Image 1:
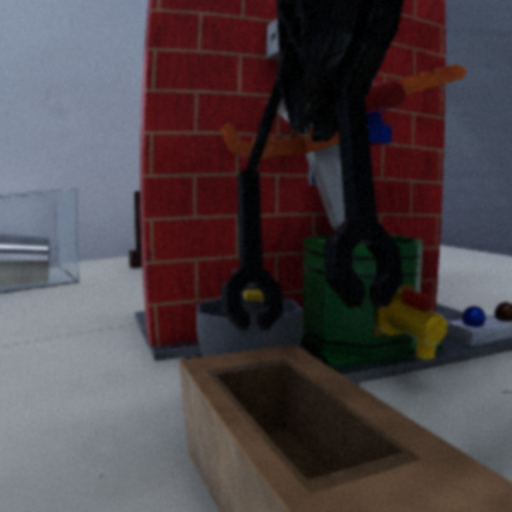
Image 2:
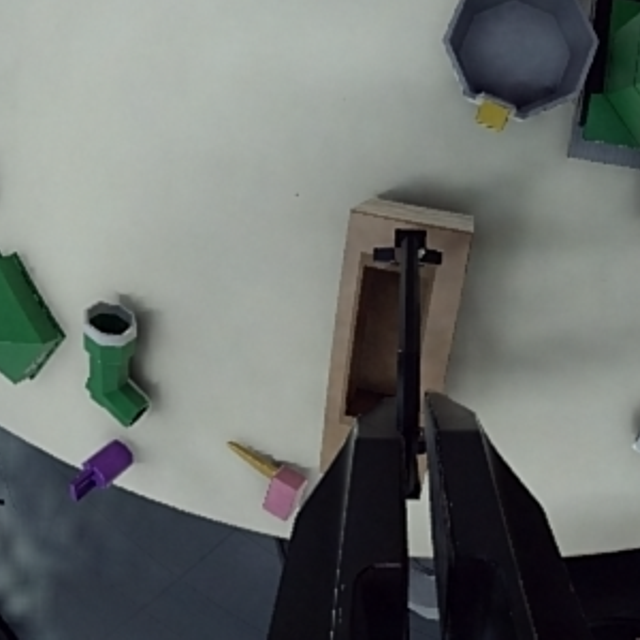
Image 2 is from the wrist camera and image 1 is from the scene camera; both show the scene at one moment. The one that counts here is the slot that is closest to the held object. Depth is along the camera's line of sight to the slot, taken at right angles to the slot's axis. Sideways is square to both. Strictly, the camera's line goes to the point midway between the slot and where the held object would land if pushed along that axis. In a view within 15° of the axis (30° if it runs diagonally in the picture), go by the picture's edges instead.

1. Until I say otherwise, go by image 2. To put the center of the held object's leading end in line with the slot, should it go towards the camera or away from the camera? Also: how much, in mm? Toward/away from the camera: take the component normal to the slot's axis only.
15 mm away

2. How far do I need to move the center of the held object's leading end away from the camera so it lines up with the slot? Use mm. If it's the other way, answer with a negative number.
15

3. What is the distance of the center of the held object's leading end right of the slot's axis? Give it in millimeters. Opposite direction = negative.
6

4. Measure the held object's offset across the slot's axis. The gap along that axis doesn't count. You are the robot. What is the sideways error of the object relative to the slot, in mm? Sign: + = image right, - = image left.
+6 mm

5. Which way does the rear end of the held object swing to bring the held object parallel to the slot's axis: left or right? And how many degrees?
1.2° left

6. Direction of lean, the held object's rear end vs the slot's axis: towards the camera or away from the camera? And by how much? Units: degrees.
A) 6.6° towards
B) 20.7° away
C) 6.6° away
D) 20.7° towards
D

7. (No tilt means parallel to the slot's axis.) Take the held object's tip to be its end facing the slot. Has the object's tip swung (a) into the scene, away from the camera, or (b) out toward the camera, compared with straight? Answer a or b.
a

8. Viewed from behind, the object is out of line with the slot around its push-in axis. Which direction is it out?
Counterclockwise

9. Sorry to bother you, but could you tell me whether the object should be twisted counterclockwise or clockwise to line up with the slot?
Clockwise
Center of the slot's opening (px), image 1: [293, 408]
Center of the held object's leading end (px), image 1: [301, 321]
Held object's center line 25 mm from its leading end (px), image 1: [296, 235]
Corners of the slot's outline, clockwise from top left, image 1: [215, 374], [285, 363], [403, 451], [307, 479]
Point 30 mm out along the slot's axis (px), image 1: [292, 296]
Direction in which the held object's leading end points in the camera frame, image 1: [0.07, 0.99, -0.09]
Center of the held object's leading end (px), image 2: [404, 347]
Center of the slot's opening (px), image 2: [383, 352]
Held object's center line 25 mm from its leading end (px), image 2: [405, 354]
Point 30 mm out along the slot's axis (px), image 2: [367, 389]
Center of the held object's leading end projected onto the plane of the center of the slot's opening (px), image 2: [412, 325]
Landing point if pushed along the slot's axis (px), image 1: [301, 385]

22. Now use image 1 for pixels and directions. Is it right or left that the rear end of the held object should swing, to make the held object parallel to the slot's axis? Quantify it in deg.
3.7° right

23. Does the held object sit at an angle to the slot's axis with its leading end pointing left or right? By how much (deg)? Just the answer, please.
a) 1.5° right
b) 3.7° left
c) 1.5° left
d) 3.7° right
d
